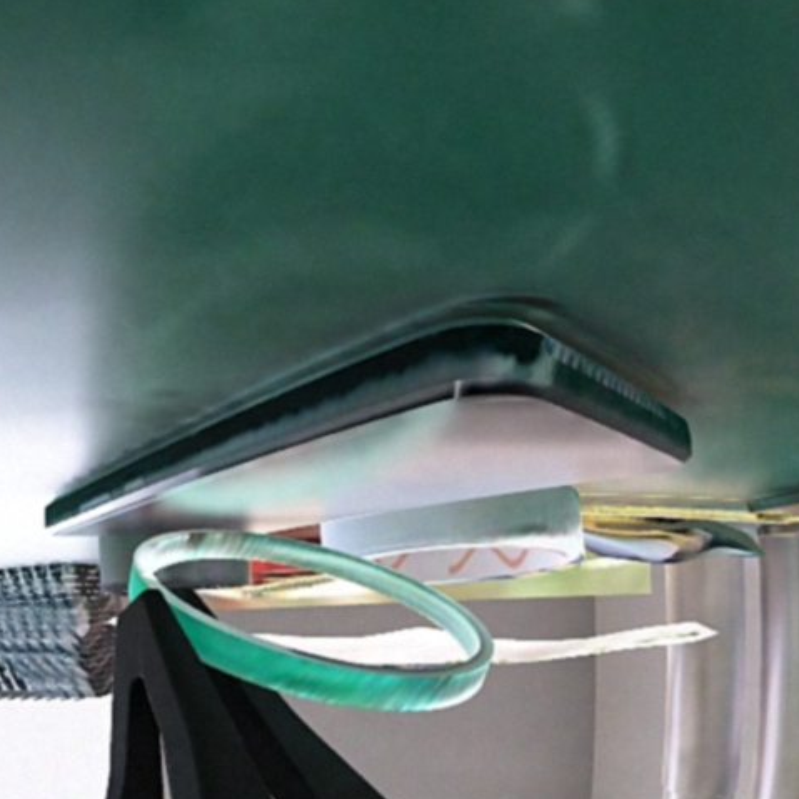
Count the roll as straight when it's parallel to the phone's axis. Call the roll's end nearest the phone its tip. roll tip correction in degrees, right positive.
-17.0
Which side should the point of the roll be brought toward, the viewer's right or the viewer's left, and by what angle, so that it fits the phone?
The viewer's left, 17.0°
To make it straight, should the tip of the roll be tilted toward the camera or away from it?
The tip should be tilted 18.2° away from the camera.
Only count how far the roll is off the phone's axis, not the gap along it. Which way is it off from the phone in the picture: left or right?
Right
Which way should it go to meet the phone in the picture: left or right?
Left
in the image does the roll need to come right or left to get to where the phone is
left
